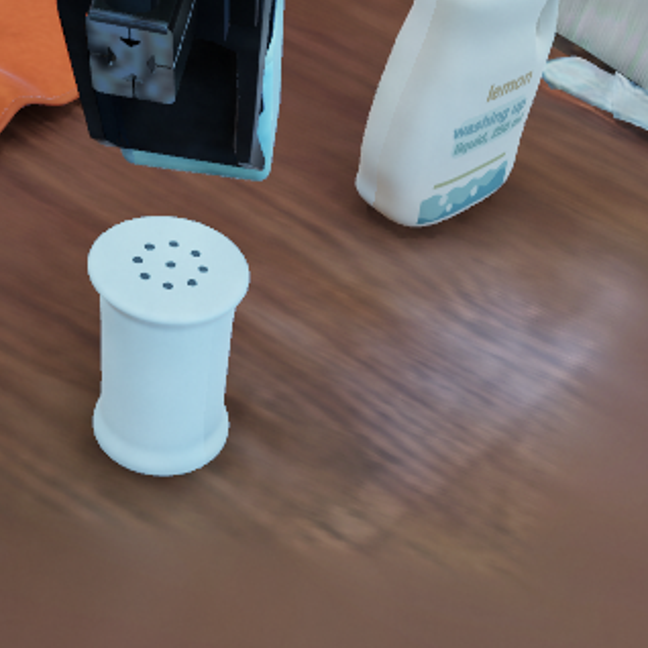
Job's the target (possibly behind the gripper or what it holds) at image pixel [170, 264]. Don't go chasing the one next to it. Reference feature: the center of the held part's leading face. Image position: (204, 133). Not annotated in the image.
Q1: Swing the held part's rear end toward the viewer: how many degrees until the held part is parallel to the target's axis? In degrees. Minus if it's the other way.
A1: -2

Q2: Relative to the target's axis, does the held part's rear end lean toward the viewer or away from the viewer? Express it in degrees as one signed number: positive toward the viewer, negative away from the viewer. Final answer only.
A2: 2

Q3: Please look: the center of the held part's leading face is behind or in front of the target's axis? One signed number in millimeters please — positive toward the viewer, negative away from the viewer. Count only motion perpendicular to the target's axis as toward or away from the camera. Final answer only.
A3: -8.5

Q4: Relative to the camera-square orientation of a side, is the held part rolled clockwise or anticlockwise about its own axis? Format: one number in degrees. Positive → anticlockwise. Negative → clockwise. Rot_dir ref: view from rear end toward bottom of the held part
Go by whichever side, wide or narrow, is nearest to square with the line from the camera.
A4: -8

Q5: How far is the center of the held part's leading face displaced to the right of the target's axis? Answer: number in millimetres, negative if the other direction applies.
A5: 4.4

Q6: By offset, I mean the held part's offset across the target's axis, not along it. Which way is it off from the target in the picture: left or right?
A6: Right
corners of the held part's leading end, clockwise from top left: (143, 82), (279, 104), (268, 187), (120, 167)
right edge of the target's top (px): (250, 273)
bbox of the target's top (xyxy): [87, 213, 249, 319]
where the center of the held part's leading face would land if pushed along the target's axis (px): (196, 238)
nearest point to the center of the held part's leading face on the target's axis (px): (176, 159)
